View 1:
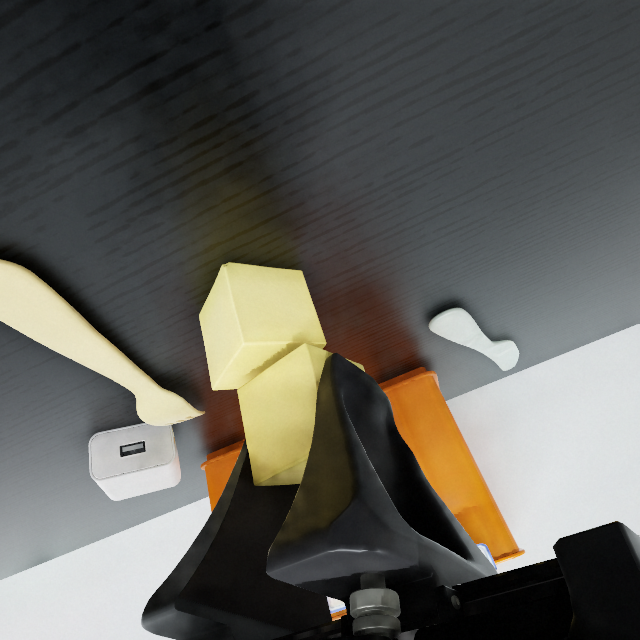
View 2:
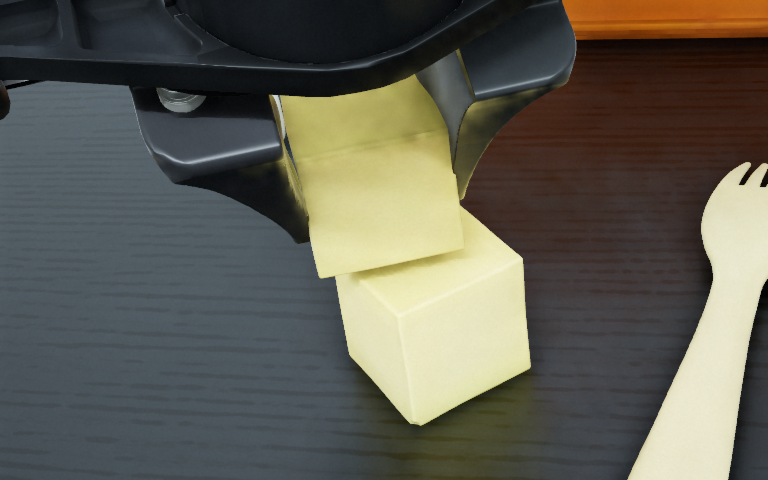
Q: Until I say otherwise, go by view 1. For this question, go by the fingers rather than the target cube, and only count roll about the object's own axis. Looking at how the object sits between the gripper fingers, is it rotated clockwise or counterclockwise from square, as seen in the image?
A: Clockwise
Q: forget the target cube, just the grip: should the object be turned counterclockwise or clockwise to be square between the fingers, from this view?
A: counterclockwise
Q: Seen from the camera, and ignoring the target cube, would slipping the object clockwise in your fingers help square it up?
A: No
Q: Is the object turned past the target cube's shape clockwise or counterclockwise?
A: clockwise
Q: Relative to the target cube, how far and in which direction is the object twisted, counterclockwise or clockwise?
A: It's twisted 20° clockwise.
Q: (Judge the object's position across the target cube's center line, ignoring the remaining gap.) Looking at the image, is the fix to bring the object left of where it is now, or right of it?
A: The fix is to bring it left.
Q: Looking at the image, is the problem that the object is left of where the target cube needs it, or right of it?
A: It's right of it.
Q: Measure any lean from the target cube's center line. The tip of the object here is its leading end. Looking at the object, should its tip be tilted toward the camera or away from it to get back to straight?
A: toward
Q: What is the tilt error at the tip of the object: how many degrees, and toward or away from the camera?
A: 4° away from the camera
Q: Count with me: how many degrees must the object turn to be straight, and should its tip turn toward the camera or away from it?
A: 4 degrees, toward the camera.
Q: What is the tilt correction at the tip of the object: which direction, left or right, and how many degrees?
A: Left, 3°
